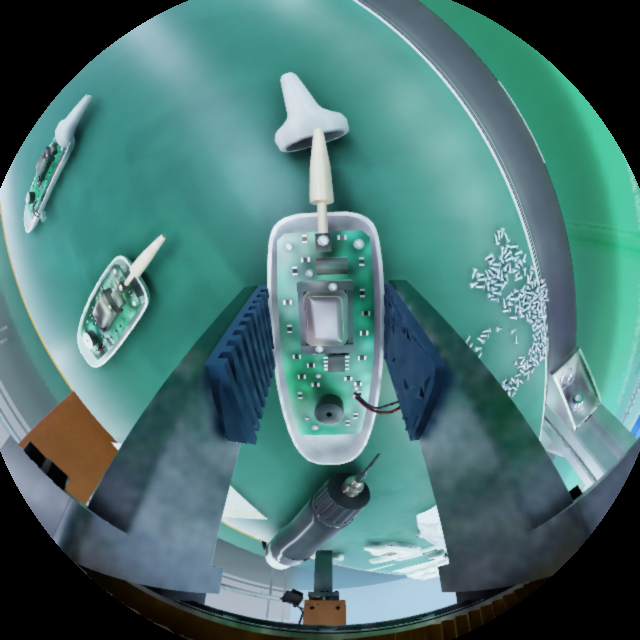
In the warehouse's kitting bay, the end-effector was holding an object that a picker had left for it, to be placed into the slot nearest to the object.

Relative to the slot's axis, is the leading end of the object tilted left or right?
right
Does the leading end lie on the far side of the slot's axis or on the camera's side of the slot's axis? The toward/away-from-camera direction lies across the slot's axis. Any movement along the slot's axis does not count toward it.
camera's side
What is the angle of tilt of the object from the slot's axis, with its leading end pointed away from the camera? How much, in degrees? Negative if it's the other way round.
+9
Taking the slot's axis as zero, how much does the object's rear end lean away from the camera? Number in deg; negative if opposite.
-9
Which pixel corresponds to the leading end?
(318, 130)
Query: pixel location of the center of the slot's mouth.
(315, 140)
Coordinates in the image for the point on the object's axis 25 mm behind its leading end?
(321, 203)
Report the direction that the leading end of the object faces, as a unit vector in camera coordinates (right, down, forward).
[-0.04, -0.97, -0.23]
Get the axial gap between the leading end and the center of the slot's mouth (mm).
2.5
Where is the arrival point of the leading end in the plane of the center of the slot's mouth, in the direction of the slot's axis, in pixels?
(315, 124)
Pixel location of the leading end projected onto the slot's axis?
(317, 145)
